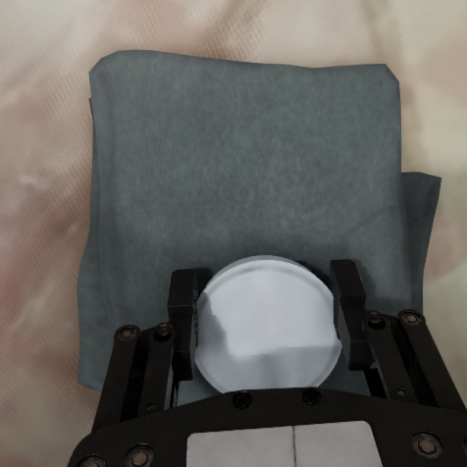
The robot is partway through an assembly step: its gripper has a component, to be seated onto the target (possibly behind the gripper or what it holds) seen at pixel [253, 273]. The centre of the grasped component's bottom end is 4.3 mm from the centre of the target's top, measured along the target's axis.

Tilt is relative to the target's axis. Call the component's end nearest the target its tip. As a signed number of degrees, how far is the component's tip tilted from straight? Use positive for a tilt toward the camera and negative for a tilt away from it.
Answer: -3°
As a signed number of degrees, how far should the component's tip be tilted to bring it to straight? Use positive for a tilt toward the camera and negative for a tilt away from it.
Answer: +3°
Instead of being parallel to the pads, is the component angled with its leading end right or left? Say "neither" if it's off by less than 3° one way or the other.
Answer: neither
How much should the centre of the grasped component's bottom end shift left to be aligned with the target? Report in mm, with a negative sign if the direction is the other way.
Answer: 1
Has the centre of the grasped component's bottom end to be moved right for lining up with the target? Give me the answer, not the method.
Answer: no
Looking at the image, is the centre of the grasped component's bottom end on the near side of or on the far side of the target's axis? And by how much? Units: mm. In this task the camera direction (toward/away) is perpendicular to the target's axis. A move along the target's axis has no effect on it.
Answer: far side, 17 mm
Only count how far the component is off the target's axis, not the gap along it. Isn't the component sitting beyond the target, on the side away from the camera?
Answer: Yes
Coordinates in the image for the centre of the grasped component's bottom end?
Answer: [264, 323]
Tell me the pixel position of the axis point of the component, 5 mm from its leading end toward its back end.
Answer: [265, 328]
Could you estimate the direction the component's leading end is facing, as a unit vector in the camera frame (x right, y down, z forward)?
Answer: [0.00, -0.18, 0.98]
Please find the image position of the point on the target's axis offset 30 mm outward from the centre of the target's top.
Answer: [258, 309]
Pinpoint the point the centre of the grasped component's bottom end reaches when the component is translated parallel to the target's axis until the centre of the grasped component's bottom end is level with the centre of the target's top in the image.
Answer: [263, 317]
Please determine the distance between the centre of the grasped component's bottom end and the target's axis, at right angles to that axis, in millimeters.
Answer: 17 mm
